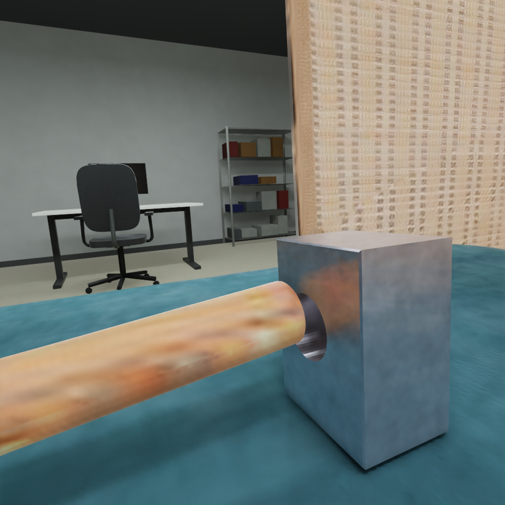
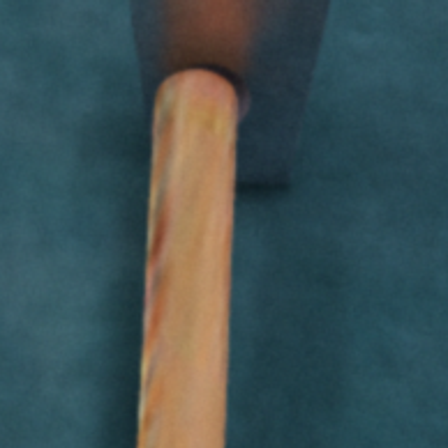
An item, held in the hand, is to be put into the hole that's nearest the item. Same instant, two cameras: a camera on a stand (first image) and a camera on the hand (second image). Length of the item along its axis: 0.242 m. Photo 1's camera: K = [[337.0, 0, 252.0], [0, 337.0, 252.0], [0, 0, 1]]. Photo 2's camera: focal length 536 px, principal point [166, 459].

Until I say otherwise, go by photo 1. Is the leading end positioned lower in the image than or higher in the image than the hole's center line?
Higher

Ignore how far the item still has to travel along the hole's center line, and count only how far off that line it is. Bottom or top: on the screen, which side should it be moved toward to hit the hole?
bottom

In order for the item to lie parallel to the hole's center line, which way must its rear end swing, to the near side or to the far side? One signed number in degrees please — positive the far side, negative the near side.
1.5

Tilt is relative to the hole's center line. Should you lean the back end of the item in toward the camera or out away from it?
away

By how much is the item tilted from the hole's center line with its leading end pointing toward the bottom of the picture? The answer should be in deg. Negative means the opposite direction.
-5.3

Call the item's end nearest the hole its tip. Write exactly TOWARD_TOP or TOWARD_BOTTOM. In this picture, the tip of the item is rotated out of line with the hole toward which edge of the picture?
TOWARD_TOP
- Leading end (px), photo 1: [287, 311]
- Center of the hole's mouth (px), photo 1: [306, 327]
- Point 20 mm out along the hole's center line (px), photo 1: [261, 337]
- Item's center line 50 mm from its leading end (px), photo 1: [165, 351]
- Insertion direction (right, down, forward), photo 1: [0.91, -0.12, 0.39]
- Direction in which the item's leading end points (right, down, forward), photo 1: [0.88, -0.20, 0.43]
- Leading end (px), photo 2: [195, 99]
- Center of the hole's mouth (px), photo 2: [208, 100]
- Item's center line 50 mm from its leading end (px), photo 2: [189, 250]
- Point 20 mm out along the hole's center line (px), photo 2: [202, 154]
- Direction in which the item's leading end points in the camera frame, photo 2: [0.04, -1.00, 0.08]
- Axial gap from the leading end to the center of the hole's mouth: 6 mm
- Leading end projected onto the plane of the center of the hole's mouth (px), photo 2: [197, 82]
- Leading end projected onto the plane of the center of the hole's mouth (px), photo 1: [300, 308]
